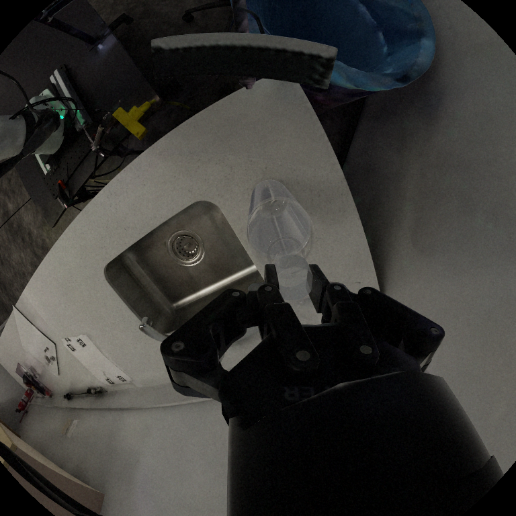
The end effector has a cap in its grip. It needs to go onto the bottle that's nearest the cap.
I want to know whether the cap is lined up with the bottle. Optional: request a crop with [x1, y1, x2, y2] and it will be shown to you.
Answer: [240, 220, 340, 320]
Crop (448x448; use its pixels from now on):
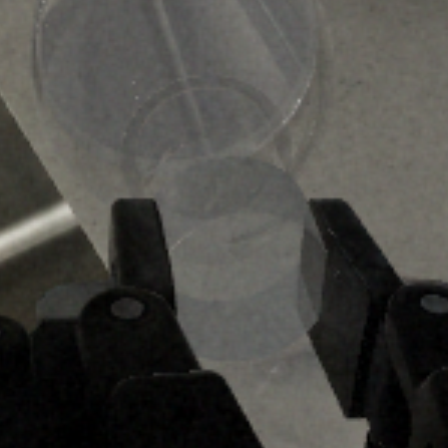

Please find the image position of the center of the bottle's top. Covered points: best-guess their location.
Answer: (207, 159)

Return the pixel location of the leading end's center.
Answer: (226, 231)

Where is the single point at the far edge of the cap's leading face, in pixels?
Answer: (244, 297)

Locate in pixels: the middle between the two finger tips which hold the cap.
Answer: (225, 244)

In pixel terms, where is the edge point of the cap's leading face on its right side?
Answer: (309, 209)

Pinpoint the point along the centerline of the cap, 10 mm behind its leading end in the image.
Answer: (235, 265)

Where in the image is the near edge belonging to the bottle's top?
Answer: (186, 81)

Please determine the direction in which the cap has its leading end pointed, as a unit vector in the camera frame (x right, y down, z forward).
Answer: [-0.01, -0.49, 0.87]

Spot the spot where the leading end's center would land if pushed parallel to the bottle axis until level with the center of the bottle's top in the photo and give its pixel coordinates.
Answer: (211, 175)

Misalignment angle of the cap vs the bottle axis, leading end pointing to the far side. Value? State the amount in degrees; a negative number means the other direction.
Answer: -4

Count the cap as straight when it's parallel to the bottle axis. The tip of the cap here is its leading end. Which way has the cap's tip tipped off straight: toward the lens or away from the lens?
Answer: Toward the lens, by 4°.

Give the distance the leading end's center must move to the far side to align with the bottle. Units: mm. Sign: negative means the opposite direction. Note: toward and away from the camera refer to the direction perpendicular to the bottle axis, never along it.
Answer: -3.5

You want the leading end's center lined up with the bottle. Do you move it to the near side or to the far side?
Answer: Near side
